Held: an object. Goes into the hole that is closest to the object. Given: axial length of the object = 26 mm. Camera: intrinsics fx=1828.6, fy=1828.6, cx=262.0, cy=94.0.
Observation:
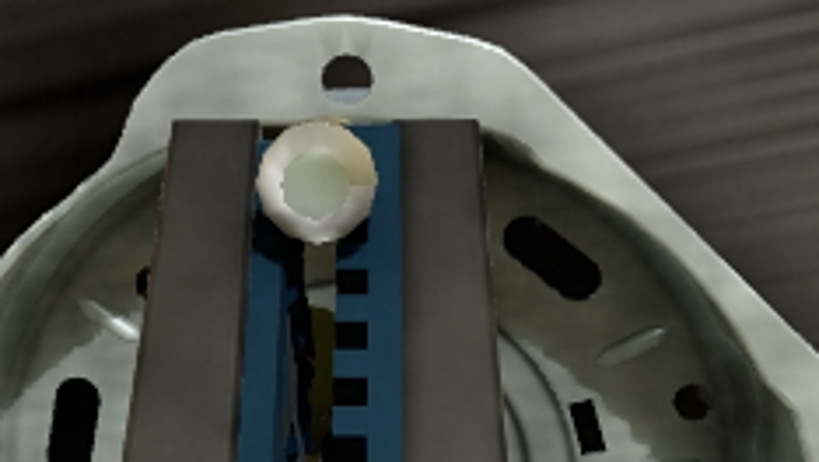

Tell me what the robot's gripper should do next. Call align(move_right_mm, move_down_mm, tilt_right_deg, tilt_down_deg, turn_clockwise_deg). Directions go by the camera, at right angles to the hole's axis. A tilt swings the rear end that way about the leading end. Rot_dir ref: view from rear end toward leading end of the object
align(-0.3, -0.1, -1, 5, 0)
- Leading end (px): (332, 142)
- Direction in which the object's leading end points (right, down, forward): [0.08, -0.07, 0.99]

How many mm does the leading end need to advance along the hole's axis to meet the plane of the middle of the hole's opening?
Can't tell exactly from nearly end-on: roughly 27 to 44 mm. A look from the side would settle it.
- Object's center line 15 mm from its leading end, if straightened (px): (320, 185)
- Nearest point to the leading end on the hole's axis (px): (328, 141)
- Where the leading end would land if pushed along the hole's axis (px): (350, 81)
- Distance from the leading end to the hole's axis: 0.3 mm
